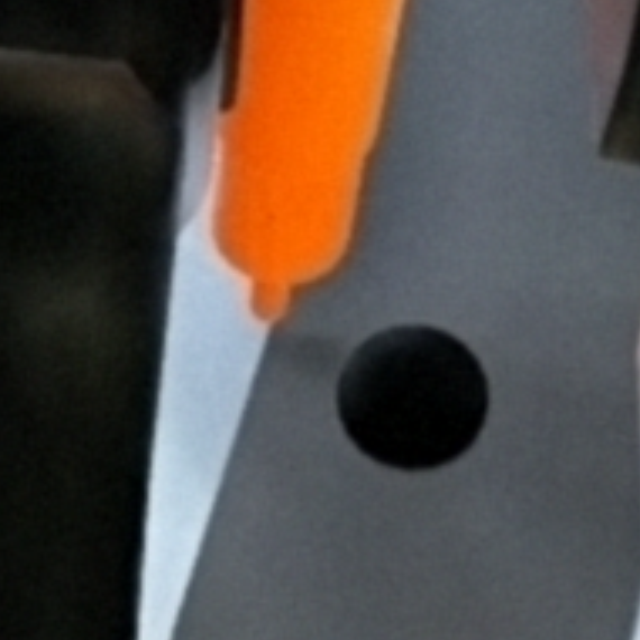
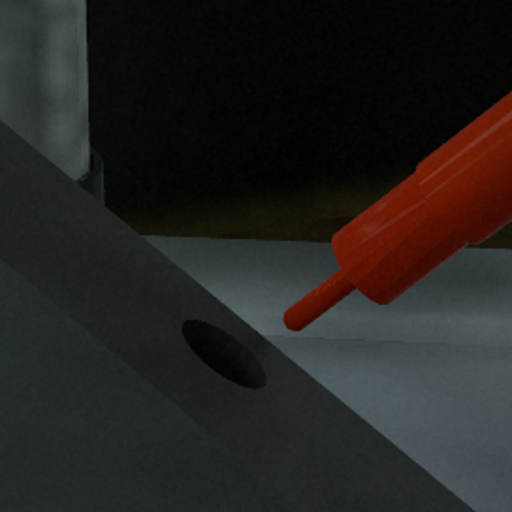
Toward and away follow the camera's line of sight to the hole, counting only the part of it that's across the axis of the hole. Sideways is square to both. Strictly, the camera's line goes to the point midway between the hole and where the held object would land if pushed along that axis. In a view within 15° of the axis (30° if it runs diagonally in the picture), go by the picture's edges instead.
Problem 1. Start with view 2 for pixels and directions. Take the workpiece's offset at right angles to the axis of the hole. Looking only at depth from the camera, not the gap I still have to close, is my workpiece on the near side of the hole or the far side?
It's on the far side.
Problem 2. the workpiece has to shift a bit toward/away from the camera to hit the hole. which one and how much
toward, 9.6 mm
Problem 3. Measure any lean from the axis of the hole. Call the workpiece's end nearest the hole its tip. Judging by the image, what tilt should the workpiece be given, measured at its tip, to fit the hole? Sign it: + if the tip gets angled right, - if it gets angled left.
14°
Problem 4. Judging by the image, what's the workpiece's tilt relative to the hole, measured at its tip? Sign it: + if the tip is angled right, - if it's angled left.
-14°
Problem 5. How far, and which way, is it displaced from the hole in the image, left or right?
2.9 mm right
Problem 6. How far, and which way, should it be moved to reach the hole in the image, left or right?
2.9 mm left
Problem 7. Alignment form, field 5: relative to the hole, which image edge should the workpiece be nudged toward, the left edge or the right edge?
Left edge
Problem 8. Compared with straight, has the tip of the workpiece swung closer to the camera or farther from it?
farther
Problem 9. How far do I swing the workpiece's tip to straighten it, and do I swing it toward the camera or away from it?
5°, toward the camera
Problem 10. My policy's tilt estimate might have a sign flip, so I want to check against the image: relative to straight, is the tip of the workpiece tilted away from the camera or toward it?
The tip is tilted away from the camera.
